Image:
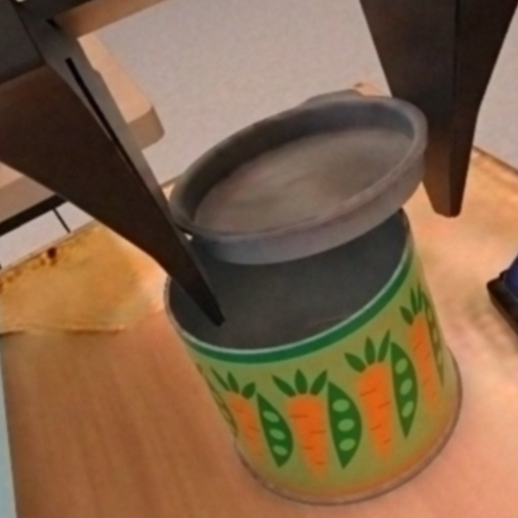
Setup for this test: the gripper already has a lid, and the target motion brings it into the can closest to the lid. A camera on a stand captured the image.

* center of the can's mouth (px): [282, 255]
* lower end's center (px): [305, 191]
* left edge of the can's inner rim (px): [168, 300]
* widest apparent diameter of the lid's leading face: 244 px
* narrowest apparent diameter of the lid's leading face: 110 px
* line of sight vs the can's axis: 53 degrees
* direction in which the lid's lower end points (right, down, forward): [0.35, 0.85, 0.39]
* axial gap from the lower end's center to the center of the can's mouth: 11 mm
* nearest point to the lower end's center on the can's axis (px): [268, 221]
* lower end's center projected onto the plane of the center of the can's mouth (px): [318, 225]

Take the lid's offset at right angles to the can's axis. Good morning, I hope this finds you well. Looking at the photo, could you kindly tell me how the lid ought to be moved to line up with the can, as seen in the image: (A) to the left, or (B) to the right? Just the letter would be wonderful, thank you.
A

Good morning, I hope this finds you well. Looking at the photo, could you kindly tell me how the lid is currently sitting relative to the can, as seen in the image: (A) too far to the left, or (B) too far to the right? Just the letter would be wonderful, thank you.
B

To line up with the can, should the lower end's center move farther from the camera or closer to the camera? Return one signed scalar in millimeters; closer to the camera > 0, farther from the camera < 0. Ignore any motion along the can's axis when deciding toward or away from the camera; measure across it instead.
+6

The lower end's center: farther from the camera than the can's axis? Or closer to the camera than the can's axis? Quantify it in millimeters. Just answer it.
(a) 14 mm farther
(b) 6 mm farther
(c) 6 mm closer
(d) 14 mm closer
b

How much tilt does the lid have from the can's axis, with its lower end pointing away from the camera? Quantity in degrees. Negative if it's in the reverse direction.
-6

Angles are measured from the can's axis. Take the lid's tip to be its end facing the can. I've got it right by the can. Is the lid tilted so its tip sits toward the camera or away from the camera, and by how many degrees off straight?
Tip toward the camera, 6°
